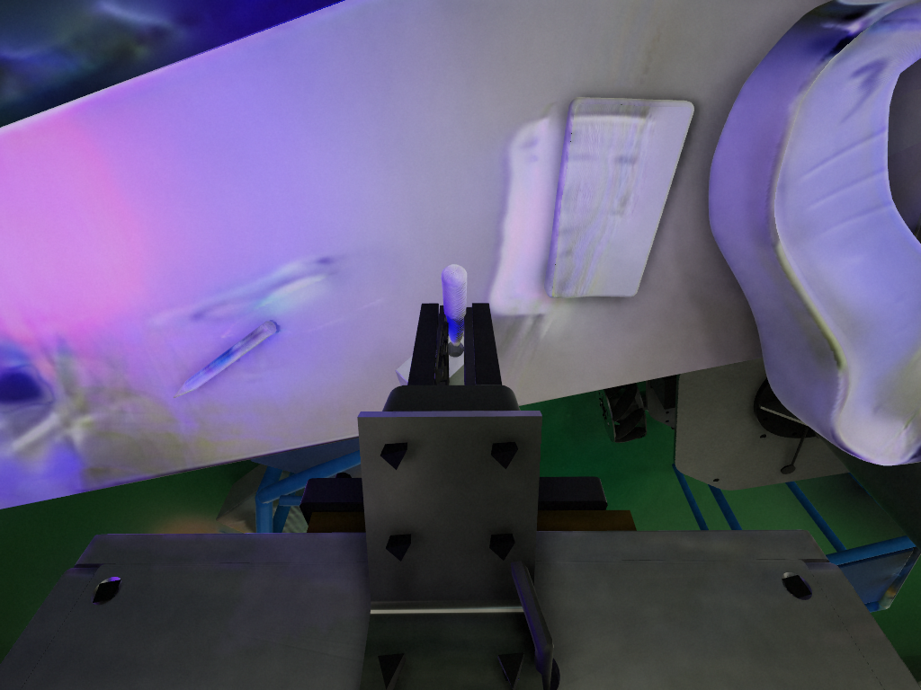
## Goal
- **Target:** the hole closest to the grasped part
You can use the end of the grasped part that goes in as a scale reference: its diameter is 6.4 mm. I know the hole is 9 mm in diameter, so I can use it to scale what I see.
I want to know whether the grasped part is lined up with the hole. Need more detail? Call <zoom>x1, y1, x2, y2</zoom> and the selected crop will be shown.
<zoom>400, 300, 510, 410</zoom>
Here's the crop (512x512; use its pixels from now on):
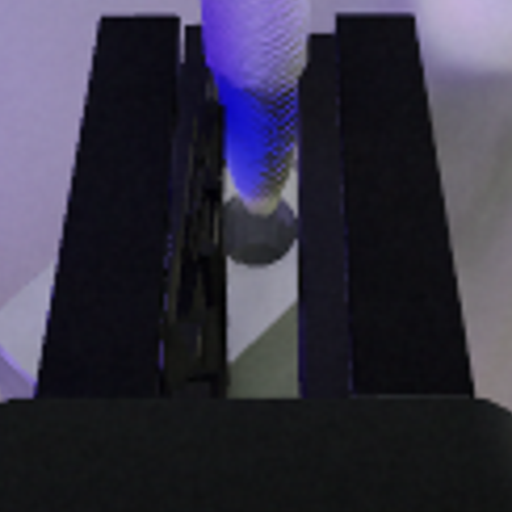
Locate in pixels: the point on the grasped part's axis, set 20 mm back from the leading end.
[259, 122]
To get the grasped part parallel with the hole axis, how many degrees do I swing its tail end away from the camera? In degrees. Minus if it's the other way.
+3
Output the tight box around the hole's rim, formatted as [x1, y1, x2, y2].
[214, 189, 297, 266]
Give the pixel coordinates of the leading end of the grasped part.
[260, 202]
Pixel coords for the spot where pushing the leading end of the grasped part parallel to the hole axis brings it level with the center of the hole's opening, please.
[259, 290]
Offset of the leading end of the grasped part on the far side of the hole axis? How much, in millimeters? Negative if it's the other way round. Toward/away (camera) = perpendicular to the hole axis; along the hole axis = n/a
-7.2
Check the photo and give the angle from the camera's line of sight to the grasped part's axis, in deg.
20
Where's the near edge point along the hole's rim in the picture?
[255, 267]
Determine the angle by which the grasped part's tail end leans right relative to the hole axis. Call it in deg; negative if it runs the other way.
-1
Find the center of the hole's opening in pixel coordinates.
[256, 227]
